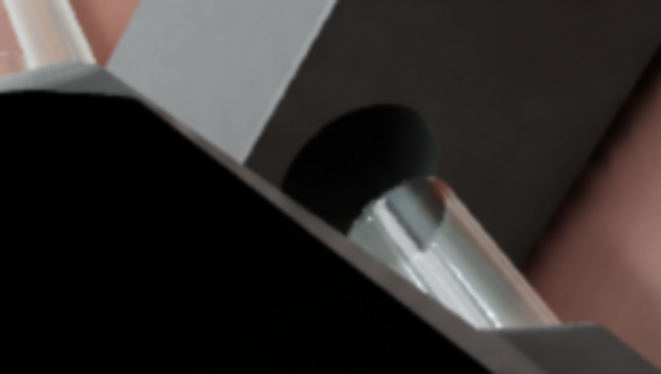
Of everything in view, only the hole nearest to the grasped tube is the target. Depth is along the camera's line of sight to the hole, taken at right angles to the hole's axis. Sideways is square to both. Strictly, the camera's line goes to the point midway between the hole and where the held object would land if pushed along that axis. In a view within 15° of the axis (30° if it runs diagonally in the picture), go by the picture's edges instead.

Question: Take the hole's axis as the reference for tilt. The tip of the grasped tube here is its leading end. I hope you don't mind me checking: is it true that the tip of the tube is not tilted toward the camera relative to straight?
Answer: No

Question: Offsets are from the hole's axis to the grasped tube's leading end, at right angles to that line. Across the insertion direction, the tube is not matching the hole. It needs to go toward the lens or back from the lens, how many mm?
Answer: Toward the lens, 5 mm.

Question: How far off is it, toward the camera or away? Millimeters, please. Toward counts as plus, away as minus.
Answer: -5 mm
